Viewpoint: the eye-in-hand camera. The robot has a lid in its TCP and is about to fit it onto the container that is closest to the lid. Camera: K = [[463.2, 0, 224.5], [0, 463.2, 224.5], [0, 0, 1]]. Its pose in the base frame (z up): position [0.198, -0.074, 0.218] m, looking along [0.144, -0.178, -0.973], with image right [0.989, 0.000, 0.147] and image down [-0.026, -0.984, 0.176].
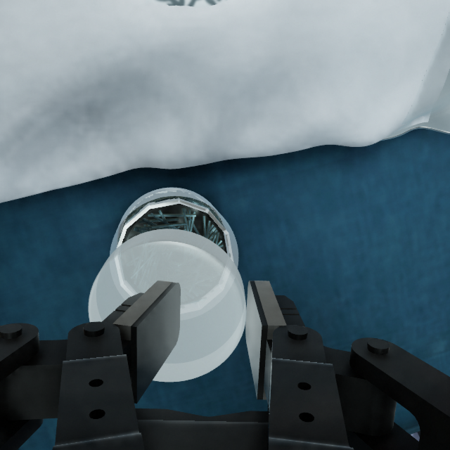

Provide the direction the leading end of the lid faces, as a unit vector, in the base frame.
[0.13, 0.12, -0.98]
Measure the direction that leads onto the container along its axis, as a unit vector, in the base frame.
[0.00, 0.00, -1.00]
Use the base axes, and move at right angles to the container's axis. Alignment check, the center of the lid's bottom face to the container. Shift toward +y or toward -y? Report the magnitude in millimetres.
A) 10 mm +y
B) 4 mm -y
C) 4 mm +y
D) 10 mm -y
A
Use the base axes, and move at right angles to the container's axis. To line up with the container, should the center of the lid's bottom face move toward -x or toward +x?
+x
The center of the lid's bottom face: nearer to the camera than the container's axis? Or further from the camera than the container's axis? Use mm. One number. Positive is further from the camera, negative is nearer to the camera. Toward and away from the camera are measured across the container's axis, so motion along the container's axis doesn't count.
10
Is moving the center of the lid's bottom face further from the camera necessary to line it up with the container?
no
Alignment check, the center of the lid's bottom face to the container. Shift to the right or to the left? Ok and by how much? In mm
4 mm right
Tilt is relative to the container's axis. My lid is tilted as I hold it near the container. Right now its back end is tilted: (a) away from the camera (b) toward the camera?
a
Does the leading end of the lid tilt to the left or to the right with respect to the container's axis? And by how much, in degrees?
8.1° right
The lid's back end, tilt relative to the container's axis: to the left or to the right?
left
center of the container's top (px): (175, 259)
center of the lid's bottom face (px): (170, 299)
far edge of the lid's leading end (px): (180, 363)
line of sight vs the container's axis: 14.6°
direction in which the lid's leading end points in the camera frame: [-0.02, -0.30, 0.96]
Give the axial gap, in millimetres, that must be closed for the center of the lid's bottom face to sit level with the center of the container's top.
Hard to tell from nearly end-on: roughly 2 to 22 mm. A side view would settle it.
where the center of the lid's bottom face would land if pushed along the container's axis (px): (169, 283)
